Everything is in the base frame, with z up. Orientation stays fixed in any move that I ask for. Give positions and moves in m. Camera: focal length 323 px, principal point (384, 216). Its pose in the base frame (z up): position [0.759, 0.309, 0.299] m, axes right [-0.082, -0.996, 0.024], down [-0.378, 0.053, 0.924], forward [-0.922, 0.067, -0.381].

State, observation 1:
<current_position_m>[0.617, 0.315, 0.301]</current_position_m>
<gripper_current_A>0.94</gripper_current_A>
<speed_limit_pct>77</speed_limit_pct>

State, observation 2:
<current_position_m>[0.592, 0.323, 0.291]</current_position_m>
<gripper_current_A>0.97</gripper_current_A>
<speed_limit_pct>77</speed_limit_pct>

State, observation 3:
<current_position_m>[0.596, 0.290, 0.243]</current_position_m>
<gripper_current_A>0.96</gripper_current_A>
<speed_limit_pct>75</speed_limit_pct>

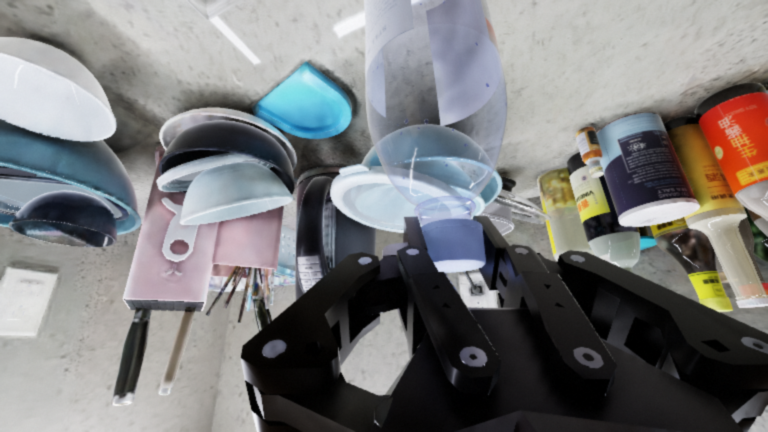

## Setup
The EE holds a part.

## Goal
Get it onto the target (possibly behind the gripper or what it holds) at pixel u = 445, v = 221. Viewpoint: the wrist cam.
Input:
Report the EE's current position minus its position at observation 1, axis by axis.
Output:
[-0.021, -0.025, -0.058]
